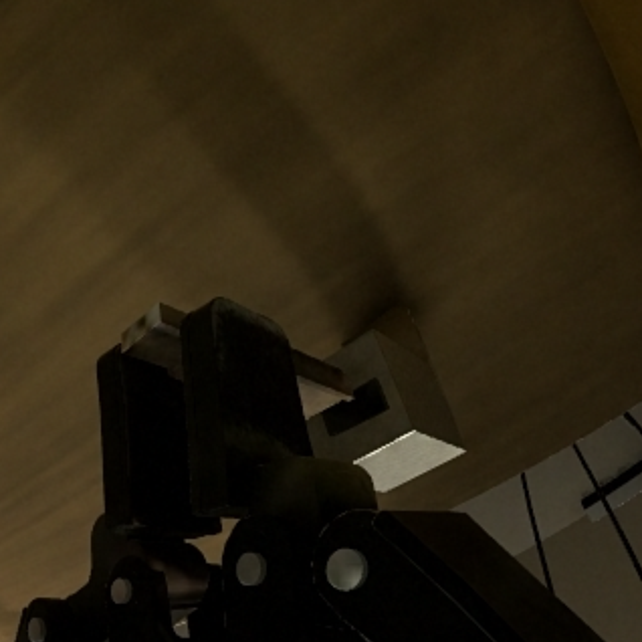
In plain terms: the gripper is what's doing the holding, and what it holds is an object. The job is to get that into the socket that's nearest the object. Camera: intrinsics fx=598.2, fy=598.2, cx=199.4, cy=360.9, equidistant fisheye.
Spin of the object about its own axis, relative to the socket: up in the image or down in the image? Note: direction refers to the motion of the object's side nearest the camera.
down
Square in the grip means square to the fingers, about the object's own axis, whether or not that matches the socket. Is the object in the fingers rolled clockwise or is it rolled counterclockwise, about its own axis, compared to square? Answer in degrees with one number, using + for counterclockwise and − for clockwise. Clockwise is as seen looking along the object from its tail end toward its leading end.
1
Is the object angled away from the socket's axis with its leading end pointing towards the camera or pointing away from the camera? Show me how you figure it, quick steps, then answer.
If it were straight, the object would be seen about 34° from end-on
It's seen about 40° from end-on
Its tail end leans 40 - 34 = 6° away from the camera, so its leading end points towards the camera
=> towards
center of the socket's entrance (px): (353, 409)
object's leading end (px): (326, 398)
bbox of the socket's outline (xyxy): [324, 381, 384, 433]
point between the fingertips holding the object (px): (188, 331)
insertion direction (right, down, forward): [0.68, 0.24, 0.69]
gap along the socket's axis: 13.4 mm
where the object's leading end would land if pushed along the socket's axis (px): (353, 408)
